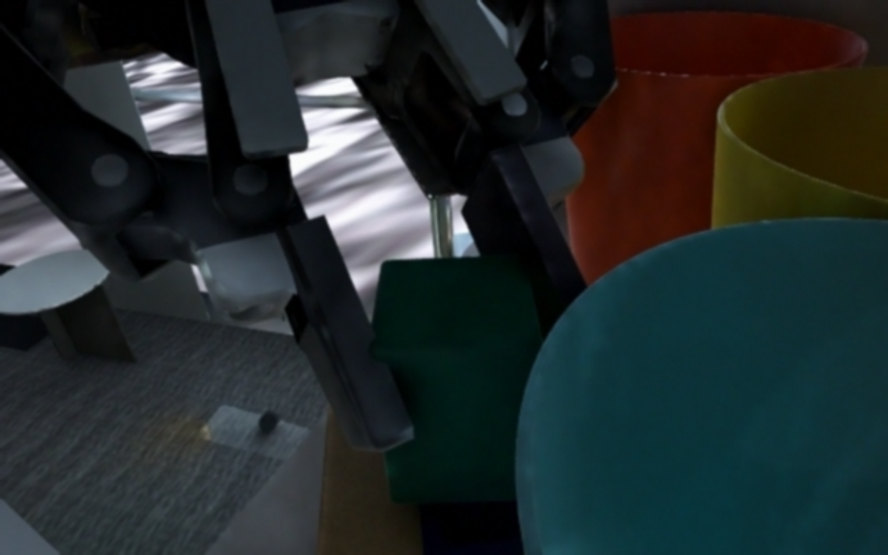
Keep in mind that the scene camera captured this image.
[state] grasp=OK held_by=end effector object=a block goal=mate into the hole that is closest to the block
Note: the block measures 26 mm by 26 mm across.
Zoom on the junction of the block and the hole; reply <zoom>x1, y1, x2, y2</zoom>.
<zoom>280, 185, 650, 555</zoom>
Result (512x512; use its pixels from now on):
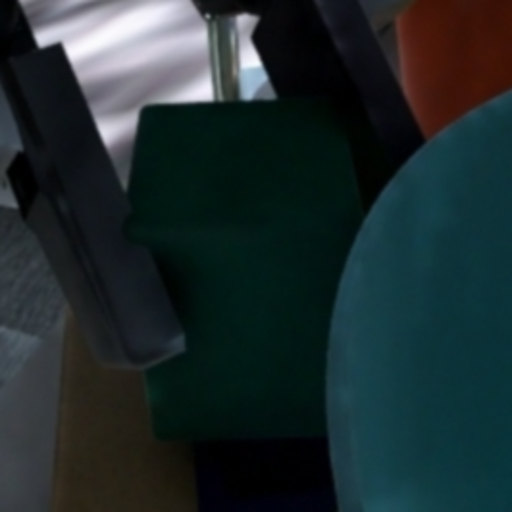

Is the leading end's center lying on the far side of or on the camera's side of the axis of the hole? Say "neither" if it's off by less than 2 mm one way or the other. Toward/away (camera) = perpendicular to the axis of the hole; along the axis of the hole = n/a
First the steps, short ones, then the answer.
Leading end at (251, 363), hole at (311, 399)
Gap along the axis ≈ 2.3 mm
Pushed straight in, it lands at (251, 374)
Its miss has a component of 26.6 px away from the camera
Scale that way ≈ 5.73 px/mm
Offset = 26.6 / 5.73 = 4.6 mm
Answer: far side

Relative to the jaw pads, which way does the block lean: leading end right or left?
left

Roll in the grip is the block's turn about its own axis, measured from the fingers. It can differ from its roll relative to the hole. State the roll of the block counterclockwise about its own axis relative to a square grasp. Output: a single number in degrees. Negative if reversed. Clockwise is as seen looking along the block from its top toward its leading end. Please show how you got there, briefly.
Across its leading end, its midline runs from (158, 366) to (344, 360)
Square in the fingers, that would run from (166, 401) to (329, 328)
So it's rolled about 27° clockwise
Answer: -27

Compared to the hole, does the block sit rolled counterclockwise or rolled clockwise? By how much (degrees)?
6° clockwise

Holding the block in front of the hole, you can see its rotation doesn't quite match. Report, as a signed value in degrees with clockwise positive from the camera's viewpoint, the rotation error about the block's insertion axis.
+6 degrees

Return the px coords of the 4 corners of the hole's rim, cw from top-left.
(206, 339), (382, 317), (438, 472), (224, 500)

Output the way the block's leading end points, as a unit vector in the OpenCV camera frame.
[0.05, 0.84, 0.54]

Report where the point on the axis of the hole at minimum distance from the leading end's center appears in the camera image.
(311, 388)

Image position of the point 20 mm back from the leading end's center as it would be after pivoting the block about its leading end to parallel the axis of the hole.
(243, 255)
